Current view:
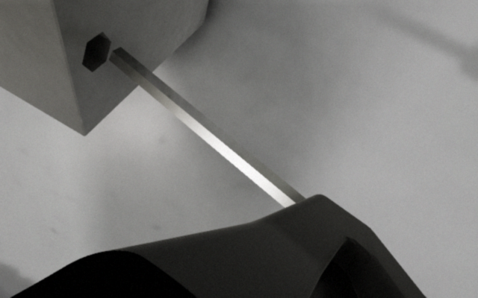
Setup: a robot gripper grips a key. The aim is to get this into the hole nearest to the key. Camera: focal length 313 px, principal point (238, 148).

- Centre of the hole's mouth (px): (97, 52)
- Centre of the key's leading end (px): (117, 55)
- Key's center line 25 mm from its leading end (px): (189, 115)
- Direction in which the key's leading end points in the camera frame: [-0.76, -0.63, 0.18]
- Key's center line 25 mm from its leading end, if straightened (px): (202, 105)
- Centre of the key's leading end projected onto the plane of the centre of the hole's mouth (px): (105, 48)
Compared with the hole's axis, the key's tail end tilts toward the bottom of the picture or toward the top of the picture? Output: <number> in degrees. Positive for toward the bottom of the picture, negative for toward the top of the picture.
+8
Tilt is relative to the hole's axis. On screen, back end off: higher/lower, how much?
Lower, 8°
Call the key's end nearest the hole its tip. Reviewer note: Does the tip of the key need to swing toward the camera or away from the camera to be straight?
The tip needs to swing 10° toward the camera.
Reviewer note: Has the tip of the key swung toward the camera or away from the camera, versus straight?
The tip has swung 10° away from the camera.
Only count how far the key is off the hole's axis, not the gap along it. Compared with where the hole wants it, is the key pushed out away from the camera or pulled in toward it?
Pushed out
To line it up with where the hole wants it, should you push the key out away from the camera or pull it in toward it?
Pull in
